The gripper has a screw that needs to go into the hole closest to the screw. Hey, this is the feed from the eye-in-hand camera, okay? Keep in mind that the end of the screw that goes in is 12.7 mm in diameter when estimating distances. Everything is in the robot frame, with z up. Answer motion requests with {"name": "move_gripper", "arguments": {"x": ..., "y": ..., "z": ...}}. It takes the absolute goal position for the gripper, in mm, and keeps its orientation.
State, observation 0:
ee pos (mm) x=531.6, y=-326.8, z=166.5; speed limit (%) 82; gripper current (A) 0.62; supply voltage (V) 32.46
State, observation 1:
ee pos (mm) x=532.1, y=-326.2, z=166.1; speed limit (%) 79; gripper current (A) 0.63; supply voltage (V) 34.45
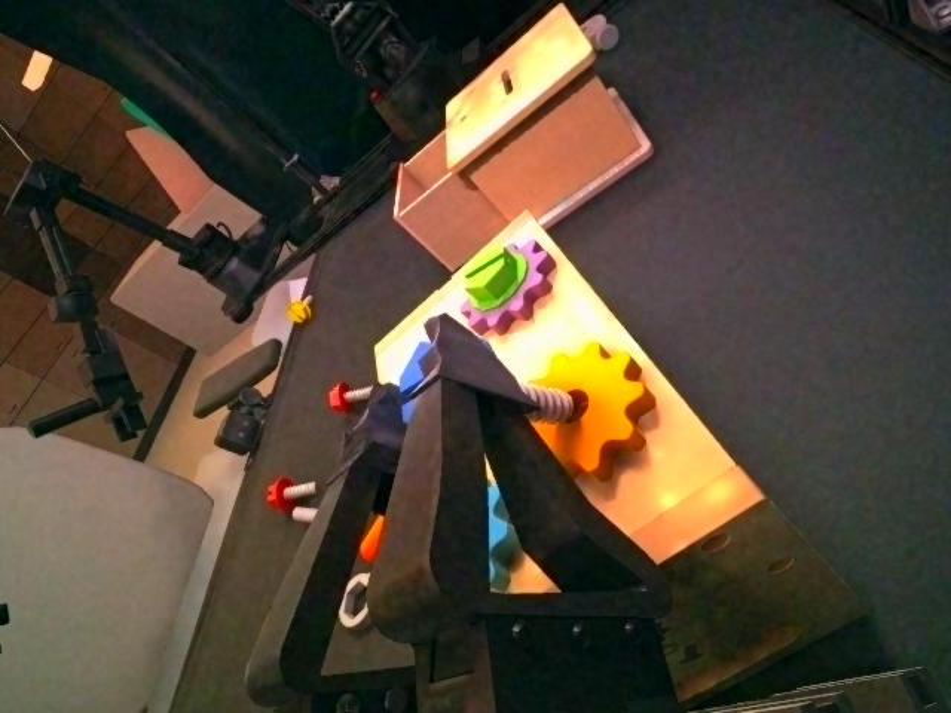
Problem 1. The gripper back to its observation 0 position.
{"name": "move_gripper", "arguments": {"x": 531.6, "y": -326.8, "z": 166.5}}

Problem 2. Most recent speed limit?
79%

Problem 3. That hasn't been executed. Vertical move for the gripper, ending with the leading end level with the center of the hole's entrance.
{"name": "move_gripper", "arguments": {"x": 532.1, "y": -326.2, "z": 162.2}}

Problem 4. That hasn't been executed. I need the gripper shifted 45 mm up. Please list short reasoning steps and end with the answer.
Now at x=532.1, y=-326.2, z=166.1
Move by x=0.0, y=0.0, z=45.0
x: 532.1 + 0.0 = 532.1
y: -326.2 + 0.0 = -326.2
z: 166.1 + 45.0 = 211.1
Answer: {"name": "move_gripper", "arguments": {"x": 532.1, "y": -326.2, "z": 211.1}}
